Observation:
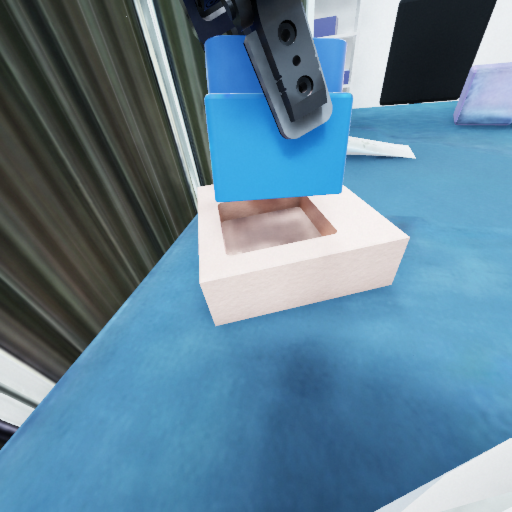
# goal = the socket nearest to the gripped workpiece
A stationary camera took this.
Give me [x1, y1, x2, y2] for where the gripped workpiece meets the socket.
[140, 70, 380, 310]
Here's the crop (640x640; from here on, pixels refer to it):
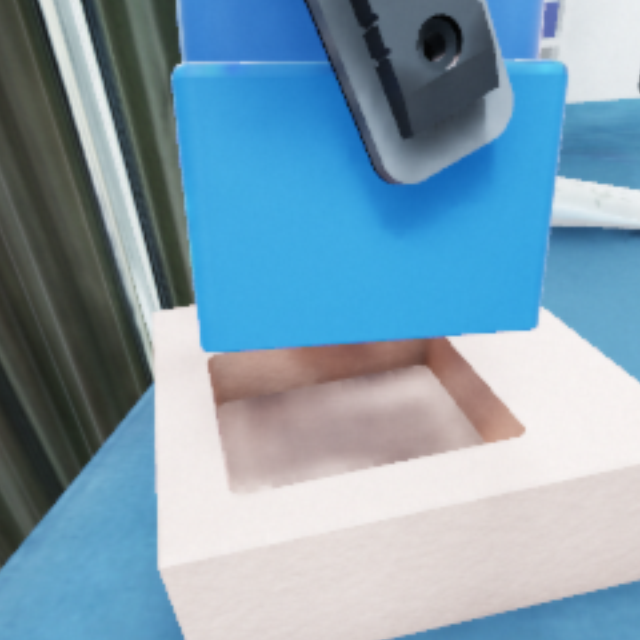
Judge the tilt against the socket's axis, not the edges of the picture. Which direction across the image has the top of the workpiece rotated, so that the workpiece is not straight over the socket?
Right
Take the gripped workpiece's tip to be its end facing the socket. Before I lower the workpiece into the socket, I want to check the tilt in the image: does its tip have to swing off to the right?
Yes
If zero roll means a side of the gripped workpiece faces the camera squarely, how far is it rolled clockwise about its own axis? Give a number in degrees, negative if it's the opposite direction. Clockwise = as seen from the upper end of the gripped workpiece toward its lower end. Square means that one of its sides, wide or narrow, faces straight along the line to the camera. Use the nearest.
-12.6
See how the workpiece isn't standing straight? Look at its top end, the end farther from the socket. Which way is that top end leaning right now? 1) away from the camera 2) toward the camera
1
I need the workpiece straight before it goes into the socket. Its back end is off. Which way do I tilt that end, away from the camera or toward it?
Toward the camera.
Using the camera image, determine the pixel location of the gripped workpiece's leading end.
(341, 313)
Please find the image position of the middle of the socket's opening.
(345, 389)
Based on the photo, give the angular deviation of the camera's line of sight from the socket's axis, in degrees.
59.6
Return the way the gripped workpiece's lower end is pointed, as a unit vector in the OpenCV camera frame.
[0.03, 0.90, 0.43]
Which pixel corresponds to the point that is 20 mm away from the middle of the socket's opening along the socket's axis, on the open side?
(339, 313)
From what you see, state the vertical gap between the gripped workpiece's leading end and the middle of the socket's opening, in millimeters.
20.0
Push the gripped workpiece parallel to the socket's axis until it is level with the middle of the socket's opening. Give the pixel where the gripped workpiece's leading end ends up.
(346, 389)
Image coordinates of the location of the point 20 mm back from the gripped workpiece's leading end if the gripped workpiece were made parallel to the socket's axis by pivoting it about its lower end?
(334, 221)
